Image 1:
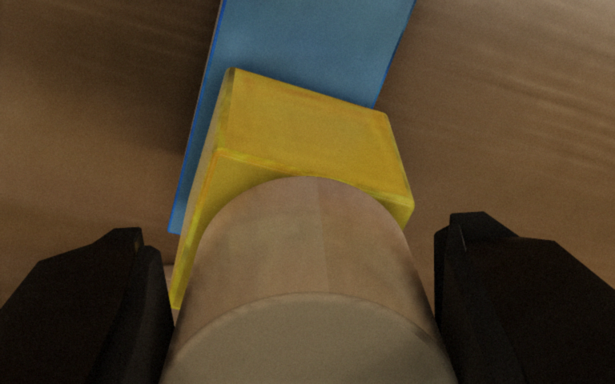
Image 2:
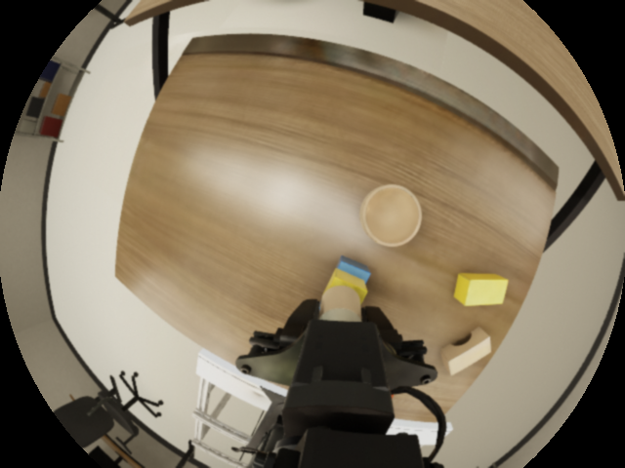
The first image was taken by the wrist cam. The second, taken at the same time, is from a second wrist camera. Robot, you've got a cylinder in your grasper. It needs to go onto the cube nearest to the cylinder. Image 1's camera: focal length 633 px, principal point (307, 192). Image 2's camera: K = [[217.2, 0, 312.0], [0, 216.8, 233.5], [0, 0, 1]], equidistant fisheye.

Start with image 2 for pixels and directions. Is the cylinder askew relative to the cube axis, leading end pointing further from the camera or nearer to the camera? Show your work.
If it were straight, the cylinder would be seen about 23° from end-on
It's seen about 34° from end-on
Its back end leans 34 - 23 = 11° further from the camera, so its leading end points nearer to the camera
So: nearer
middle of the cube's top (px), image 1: (286, 259)
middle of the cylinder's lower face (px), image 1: (303, 274)
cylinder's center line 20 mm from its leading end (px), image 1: (307, 365)
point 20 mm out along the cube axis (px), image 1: (288, 366)
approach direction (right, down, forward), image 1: [-0.04, -0.54, 0.84]
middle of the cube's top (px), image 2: (343, 299)
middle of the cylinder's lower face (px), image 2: (340, 301)
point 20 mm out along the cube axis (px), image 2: (343, 310)
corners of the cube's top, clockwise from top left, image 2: (334, 276), (368, 291), (351, 321), (319, 307)
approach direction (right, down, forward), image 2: [0.14, -0.09, 0.99]
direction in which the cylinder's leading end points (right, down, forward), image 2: [0.13, -0.28, 0.95]
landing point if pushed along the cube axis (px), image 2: (340, 299)
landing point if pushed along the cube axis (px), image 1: (302, 257)
